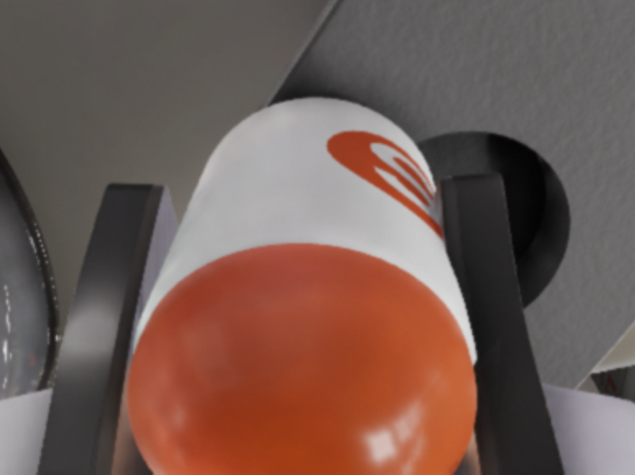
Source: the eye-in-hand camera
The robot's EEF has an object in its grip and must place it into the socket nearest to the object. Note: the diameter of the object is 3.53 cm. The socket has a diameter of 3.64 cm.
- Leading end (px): (317, 208)
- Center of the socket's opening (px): (460, 241)
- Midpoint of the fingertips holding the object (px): (312, 231)
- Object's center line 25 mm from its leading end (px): (311, 285)
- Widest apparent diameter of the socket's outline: 232 px
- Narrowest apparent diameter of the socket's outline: 198 px
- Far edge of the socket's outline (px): (472, 333)
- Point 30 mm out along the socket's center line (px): (504, 351)
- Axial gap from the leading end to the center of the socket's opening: 1.0 mm
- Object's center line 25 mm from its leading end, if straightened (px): (311, 293)
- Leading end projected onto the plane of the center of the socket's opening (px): (317, 206)

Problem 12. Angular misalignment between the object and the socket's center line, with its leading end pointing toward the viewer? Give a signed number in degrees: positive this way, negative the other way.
-2

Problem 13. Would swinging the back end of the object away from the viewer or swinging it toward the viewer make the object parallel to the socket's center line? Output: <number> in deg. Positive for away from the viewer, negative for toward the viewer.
2

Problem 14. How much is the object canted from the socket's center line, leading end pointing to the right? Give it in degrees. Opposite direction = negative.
0

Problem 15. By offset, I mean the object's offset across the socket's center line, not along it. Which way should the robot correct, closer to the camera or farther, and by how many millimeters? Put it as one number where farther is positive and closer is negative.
+10.9 mm

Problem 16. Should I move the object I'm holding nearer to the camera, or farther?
I should move it farther.
